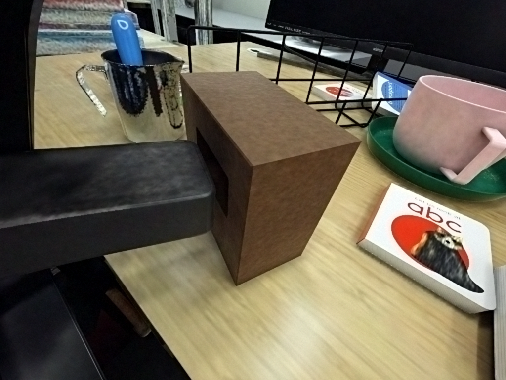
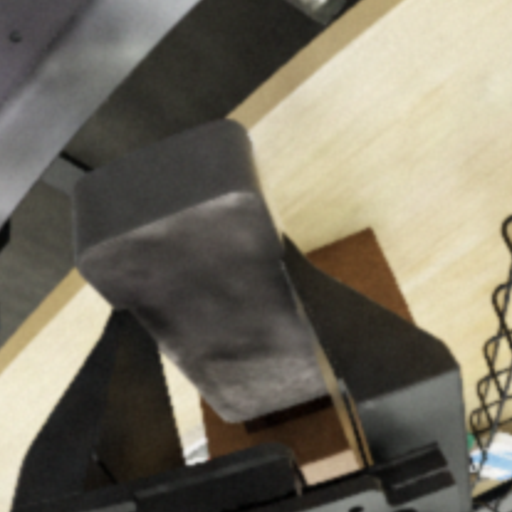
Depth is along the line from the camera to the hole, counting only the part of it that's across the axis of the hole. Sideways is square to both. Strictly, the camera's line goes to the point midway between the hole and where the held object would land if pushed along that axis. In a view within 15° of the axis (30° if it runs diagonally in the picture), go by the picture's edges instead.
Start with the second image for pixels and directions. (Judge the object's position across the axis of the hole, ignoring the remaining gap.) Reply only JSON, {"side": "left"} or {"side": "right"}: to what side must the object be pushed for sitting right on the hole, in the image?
{"side": "right"}
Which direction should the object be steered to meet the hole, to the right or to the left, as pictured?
It should be steered to the right.
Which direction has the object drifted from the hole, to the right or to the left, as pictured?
It has drifted to the left.
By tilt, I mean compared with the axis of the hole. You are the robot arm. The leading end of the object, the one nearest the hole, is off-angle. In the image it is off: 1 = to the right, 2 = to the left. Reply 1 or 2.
2
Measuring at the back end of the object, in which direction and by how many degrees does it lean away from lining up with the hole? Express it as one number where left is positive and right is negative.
-3°
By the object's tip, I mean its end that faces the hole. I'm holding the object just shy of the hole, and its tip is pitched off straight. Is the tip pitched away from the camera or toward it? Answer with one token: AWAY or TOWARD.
AWAY
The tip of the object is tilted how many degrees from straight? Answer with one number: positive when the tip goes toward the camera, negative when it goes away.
-5°
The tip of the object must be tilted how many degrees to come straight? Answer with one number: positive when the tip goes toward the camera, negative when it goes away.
+5°
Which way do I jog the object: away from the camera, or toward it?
toward
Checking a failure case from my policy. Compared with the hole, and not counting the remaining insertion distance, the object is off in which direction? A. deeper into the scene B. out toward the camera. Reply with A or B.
A
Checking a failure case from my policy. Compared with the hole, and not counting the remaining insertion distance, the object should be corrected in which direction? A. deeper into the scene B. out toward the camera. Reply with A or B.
B
